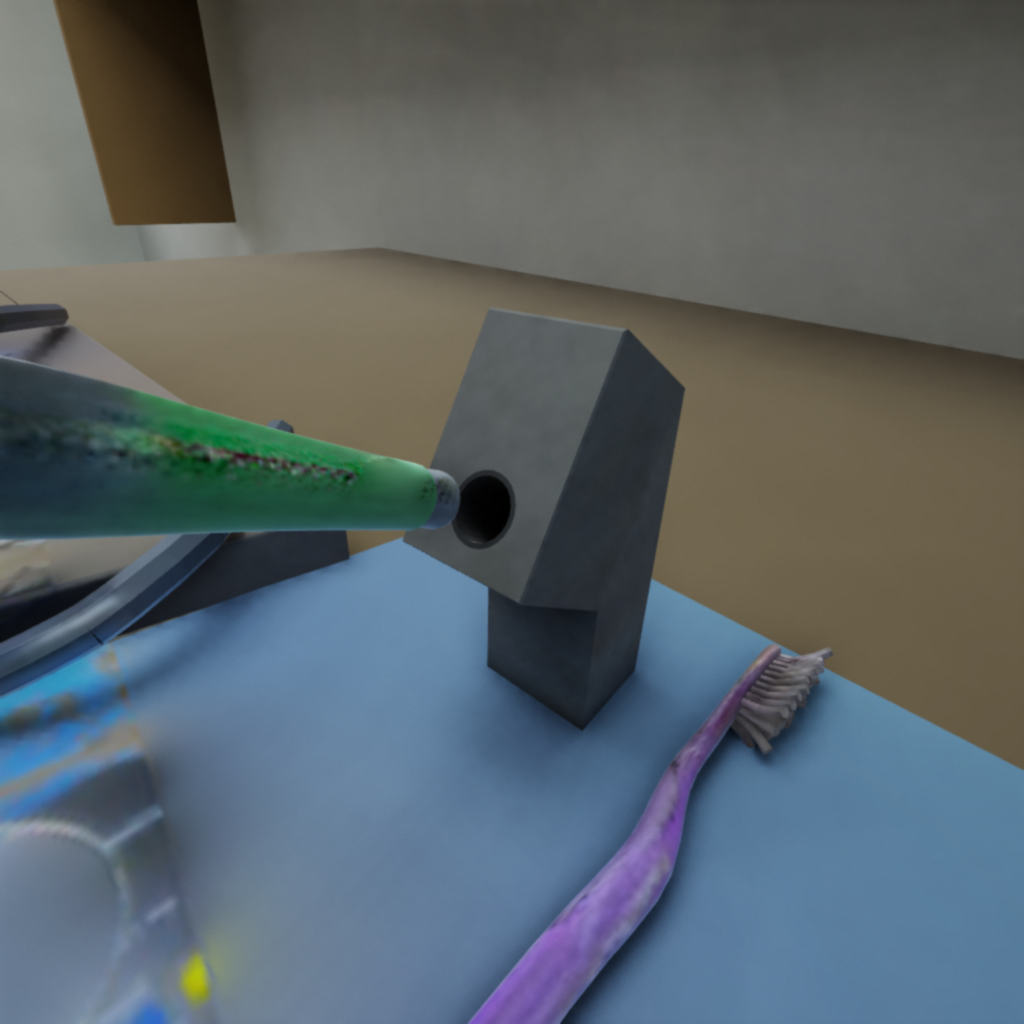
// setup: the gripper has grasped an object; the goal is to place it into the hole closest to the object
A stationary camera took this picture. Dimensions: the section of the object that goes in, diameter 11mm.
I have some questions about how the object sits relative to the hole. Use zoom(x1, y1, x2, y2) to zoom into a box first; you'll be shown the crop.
zoom(240, 340, 560, 660)
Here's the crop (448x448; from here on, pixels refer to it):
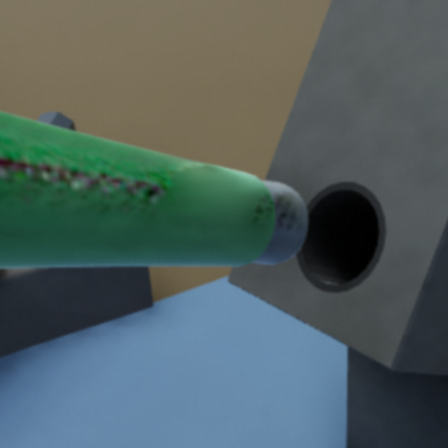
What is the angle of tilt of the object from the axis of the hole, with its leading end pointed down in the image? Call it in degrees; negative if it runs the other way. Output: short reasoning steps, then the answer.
Leading end at [281, 224]
30 mm back along its center line: [75, 201]
If it were straight, that would be at [61, 162]
The difference has a component of 33.6 px down in the image
At about 11.27 px/mm, that's 33.6 / 11.27 = 3.0 mm
Its rear end leans asin(3.0 / 30) = 6° that way, so its leading end points up in the image
Answer: -6
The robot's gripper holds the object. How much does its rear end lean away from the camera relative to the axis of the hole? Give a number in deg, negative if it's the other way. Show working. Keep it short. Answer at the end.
Leading end at [281, 224]
30 mm back along its center line: [75, 201]
If it were straight, that would be at [61, 162]
The difference has a component of 20.6 px towards the camera
At about 6.64 px/mm, that's 20.6 / 6.64 = 3.1 mm
Its rear end leans asin(3.1 / 30) = 6° that way, so its leading end points away from the camera
Answer: -6
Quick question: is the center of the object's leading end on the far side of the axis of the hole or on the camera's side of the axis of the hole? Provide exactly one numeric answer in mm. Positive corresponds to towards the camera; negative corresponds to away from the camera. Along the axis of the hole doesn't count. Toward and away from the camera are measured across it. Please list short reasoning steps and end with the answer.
Leading end at [281, 224], hole at [339, 236]
Gap along the axis ≈ 11.4 mm
Pushed straight in, it lands at [339, 240]
Its miss has a component of 1.3 px towards the camera
Scale that way ≈ 6.02 px/mm
Offset = 1.3 / 6.02 = 0.2 mm
Answer: 0.2
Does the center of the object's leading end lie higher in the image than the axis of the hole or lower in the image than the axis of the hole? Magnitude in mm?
0.5 mm lower
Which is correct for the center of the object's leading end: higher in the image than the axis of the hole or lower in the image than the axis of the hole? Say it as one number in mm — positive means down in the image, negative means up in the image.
0.5
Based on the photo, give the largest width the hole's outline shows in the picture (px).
97
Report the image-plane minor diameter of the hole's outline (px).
75
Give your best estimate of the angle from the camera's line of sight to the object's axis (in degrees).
37
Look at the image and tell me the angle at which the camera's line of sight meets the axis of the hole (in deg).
39
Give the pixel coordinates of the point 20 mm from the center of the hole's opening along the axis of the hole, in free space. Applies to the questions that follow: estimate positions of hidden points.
[230, 205]
